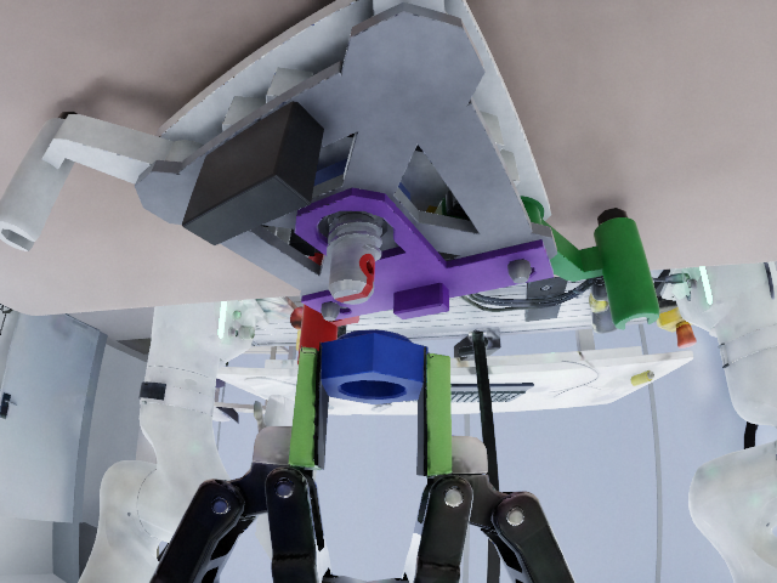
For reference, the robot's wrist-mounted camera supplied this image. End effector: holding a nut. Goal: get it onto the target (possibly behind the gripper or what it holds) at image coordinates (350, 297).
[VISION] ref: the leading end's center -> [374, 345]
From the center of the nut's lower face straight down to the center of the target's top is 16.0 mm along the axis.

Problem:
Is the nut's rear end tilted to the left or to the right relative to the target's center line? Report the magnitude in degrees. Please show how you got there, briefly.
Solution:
Leading end at [374, 345]
10 mm back along its center line: [373, 373]
If it were straight, that would be at [373, 373]
The difference has a component of 0.0 px to the left
At about 3.04 px/mm, that's 0.0 / 3.04 = 0.0 mm
Its rear end leans asin(0.0 / 10) = 0° that way
So: 0°
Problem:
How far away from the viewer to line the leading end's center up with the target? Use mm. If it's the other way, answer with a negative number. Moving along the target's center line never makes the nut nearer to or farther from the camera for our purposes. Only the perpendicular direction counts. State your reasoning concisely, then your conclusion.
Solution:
Leading end at [374, 345], target at [350, 297]
Gap along the axis ≈ 16.0 mm
Pushed straight on, it lands at [376, 301]
Its miss has a component of 2.4 px away from the viewer
Scale that way ≈ 1.14 px/mm
Offset = 2.4 / 1.14 = 2.1 mm
So: -2.1
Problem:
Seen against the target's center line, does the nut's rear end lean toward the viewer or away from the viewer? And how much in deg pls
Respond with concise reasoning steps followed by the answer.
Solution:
If it were straight, the nut would be seen about 73° from end-on
It's seen about 68° from end-on
Its rear end leans 73 - 68 = 5° toward the viewer, so its leading end points away from the viewer
So: toward, 5°
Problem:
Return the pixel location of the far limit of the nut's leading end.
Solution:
[372, 359]
